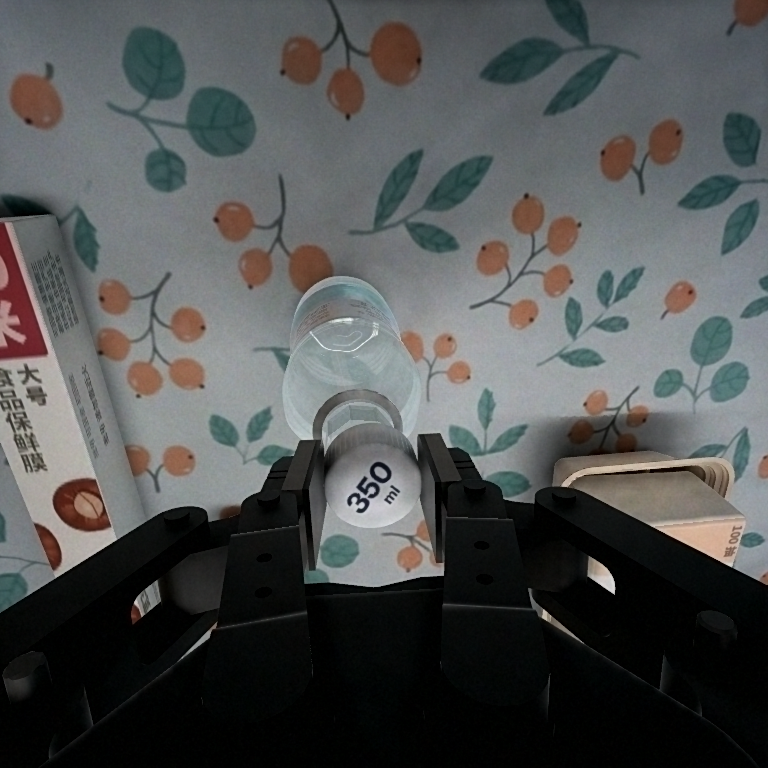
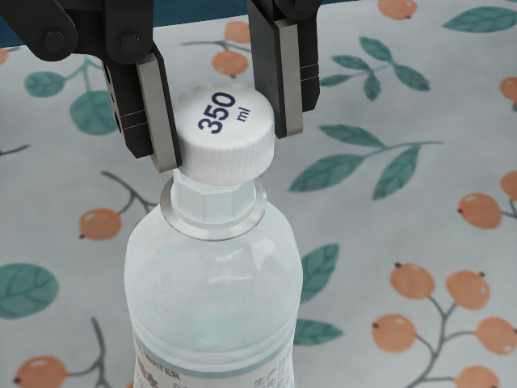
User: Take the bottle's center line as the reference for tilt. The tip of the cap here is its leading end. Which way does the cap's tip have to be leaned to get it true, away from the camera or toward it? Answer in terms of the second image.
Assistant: Away
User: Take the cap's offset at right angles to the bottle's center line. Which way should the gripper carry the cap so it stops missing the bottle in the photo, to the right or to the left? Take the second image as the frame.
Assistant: It should carry it to the left.
